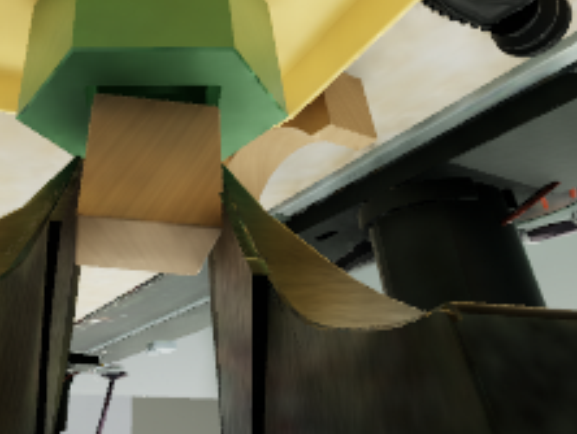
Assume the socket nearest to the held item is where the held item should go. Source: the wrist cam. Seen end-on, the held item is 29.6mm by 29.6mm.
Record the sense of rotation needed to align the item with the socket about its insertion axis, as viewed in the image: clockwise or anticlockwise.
anticlockwise

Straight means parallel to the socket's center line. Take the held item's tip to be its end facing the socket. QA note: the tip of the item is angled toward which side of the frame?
Right

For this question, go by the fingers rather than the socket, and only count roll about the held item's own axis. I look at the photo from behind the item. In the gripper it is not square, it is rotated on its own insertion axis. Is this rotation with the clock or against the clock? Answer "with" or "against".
with

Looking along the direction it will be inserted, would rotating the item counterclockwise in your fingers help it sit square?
Yes

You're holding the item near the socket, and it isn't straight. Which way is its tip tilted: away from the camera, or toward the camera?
away

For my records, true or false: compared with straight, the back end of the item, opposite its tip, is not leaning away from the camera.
True
